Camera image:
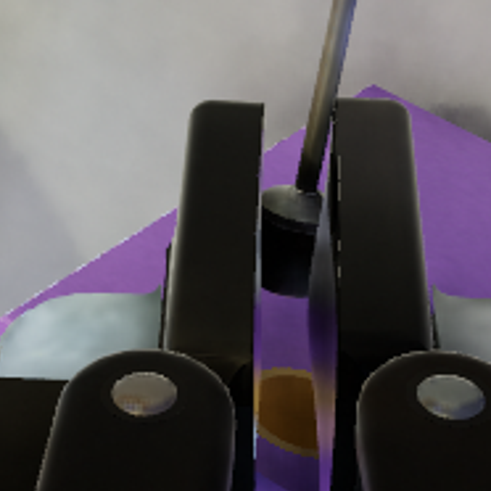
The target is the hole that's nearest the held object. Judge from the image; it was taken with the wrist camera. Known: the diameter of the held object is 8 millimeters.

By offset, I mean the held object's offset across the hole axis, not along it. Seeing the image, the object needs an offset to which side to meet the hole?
The right
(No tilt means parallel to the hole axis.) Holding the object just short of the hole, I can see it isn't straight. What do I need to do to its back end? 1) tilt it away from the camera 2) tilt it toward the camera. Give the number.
2
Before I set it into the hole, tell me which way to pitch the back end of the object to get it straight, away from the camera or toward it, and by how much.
Toward the camera by 8.2°
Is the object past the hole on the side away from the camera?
Yes
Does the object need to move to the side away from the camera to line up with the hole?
No
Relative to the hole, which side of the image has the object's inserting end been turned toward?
Right
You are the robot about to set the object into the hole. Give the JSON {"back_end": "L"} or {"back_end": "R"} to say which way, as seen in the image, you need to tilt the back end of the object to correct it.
{"back_end": "R"}
